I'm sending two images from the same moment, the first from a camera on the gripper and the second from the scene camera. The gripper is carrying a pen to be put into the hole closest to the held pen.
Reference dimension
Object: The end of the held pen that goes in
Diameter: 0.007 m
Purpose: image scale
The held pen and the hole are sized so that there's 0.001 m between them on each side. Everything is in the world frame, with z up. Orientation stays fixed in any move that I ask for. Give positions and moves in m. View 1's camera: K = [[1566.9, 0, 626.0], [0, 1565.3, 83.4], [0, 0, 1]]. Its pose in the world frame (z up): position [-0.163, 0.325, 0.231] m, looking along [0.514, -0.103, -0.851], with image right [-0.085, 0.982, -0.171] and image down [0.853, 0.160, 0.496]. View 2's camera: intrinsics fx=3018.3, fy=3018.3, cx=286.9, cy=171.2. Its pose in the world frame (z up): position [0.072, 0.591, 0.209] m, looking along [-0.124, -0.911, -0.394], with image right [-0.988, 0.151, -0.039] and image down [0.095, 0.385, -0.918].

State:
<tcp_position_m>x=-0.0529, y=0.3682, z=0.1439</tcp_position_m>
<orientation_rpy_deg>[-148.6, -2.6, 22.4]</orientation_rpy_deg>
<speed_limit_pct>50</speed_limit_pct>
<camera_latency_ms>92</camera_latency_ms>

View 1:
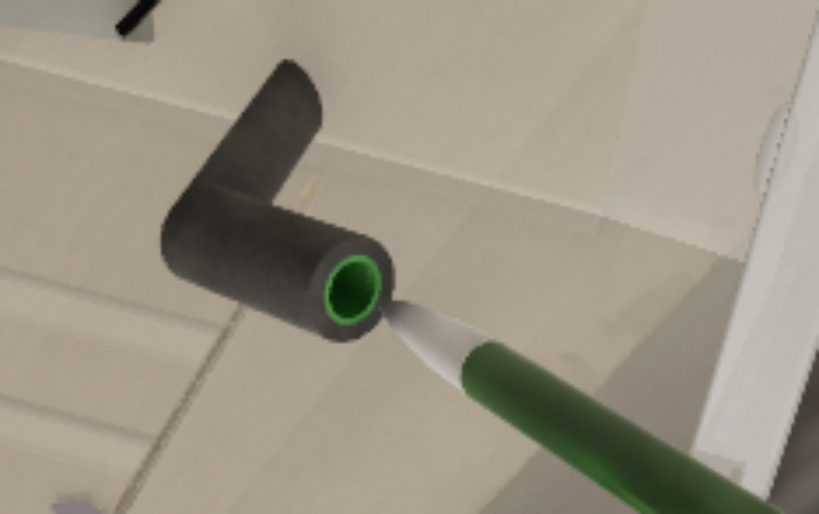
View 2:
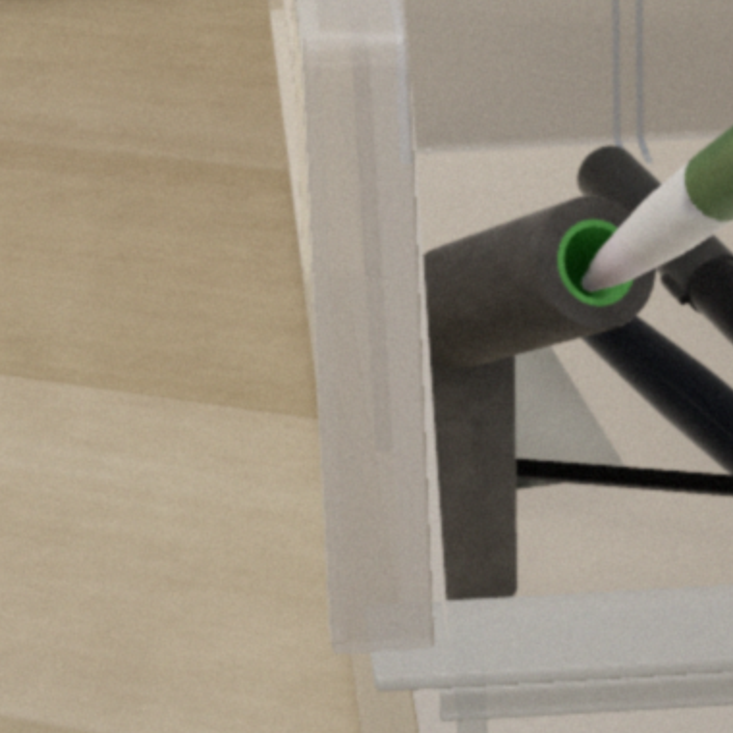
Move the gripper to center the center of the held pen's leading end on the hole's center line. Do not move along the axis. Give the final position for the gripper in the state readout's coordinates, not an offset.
x=-0.0560, y=0.3658, z=0.1461
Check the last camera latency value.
92 ms
